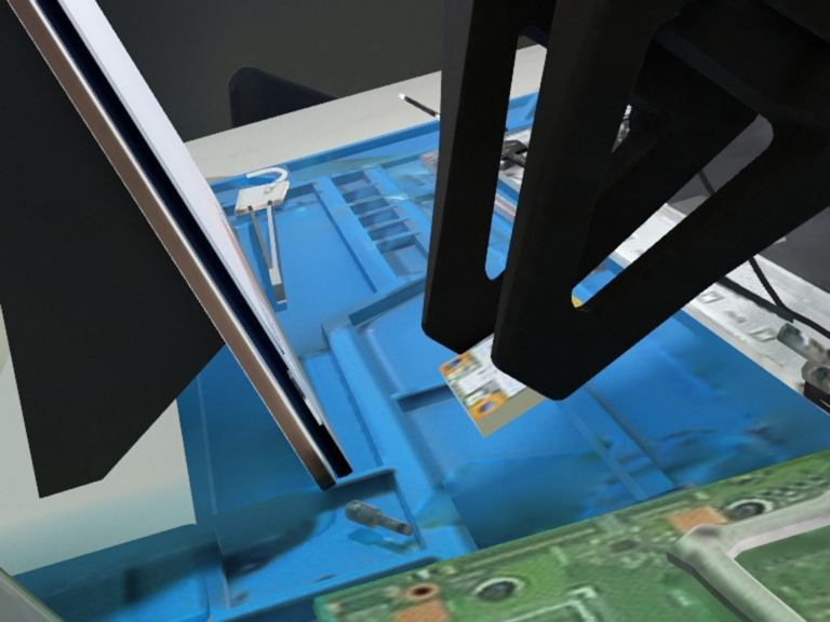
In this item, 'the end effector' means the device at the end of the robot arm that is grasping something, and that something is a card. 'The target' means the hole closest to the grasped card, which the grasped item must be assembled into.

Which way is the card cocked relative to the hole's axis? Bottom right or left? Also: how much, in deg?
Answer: right, 14 deg

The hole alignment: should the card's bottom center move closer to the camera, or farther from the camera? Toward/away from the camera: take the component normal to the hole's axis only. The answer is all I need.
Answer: farther

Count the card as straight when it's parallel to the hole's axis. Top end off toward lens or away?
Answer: toward

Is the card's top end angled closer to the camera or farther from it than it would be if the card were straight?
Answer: It's angled closer to the camera.

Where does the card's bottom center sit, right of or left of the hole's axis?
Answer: right

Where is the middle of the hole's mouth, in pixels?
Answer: (528,473)

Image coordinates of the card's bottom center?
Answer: (531,367)

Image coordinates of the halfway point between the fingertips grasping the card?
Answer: (486,366)

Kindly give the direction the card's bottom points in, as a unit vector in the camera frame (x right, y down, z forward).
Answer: [0.46, 0.83, 0.31]

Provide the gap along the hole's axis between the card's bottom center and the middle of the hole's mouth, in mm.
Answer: 20 mm

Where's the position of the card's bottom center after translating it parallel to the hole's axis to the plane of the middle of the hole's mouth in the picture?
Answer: (554,469)

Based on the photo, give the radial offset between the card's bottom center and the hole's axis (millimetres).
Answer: 5 mm
